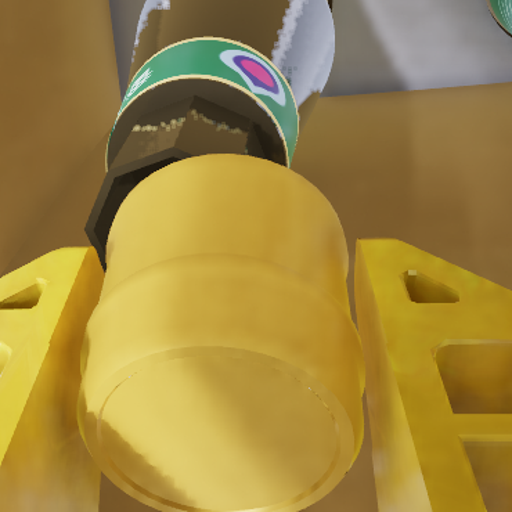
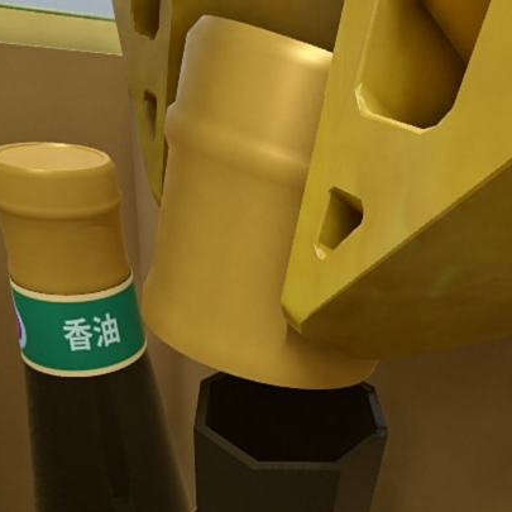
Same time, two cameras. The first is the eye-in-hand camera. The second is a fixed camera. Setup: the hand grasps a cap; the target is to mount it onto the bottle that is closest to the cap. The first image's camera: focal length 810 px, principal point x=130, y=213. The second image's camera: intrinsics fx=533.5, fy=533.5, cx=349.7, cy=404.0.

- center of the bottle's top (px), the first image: x=172, y=235
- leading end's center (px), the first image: x=225, y=253
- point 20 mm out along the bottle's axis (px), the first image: x=152, y=295
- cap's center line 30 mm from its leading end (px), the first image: x=217, y=415
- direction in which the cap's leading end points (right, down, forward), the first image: [0.12, -0.58, 0.81]
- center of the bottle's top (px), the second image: x=293, y=405
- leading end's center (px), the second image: x=265, y=330
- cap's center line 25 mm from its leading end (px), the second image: x=310, y=147
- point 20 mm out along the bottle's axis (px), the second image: x=305, y=274
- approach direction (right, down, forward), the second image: [-0.13, 0.80, 0.59]
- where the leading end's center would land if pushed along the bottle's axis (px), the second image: x=263, y=374
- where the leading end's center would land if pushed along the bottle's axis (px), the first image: x=229, y=232

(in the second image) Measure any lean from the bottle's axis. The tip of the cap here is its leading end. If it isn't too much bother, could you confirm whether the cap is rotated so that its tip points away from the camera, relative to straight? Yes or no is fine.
No

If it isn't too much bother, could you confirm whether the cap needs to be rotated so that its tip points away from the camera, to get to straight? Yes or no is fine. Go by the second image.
Yes

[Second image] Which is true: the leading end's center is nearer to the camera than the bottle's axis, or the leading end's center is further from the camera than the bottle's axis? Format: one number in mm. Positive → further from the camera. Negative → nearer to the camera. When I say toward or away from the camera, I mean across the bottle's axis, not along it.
7.3

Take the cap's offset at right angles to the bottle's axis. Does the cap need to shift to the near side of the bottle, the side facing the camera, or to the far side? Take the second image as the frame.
near

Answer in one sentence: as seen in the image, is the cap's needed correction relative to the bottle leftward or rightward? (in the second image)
Its needed correction is rightward.

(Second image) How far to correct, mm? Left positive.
-4.7 mm

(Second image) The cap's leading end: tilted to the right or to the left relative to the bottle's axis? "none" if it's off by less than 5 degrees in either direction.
left

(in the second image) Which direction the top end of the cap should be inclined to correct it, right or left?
It should be inclined to the left.

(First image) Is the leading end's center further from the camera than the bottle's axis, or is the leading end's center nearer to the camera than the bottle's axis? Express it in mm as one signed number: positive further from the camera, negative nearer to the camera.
-2.8

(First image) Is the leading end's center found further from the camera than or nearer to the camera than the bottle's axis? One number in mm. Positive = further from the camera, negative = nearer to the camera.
-2.8
